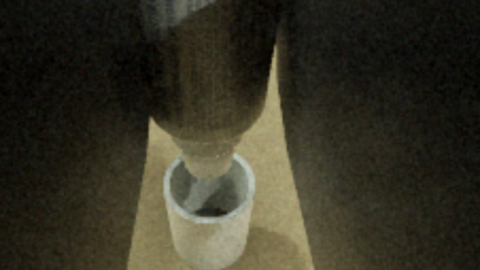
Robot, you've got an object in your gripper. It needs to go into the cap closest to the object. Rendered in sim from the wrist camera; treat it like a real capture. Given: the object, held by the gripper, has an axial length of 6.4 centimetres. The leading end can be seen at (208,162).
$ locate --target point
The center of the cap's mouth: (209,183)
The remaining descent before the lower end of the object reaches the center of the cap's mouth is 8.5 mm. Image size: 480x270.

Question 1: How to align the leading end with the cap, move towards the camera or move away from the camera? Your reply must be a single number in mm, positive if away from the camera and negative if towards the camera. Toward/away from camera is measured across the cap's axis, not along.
1.8
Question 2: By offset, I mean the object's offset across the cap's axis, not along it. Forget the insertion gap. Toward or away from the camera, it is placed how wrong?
Too much toward the camera
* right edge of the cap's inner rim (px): (249,183)
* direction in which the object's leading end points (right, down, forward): [-0.04, 0.56, 0.83]
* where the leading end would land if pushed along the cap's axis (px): (207,192)
